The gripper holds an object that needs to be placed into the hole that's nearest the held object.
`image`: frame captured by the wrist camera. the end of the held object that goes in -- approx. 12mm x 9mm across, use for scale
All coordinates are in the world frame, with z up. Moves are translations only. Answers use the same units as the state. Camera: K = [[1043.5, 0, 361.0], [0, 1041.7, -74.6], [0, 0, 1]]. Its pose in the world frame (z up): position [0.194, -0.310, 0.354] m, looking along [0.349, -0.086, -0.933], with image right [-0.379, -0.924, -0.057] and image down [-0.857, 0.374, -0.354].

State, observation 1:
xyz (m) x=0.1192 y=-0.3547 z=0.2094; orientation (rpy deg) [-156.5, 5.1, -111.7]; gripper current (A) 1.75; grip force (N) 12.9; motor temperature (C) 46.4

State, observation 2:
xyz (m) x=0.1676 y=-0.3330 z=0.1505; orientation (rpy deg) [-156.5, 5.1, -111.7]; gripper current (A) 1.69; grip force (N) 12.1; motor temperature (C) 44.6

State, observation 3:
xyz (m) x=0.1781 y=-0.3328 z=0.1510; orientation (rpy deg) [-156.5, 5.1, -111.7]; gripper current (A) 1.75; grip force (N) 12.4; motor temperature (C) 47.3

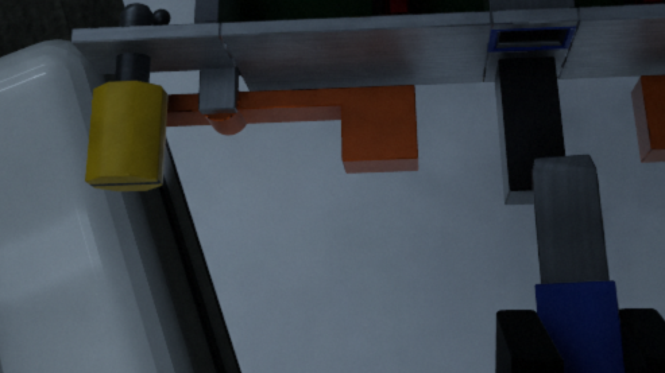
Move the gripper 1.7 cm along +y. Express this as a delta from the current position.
x=0.0000 y=0.0170 z=0.0000
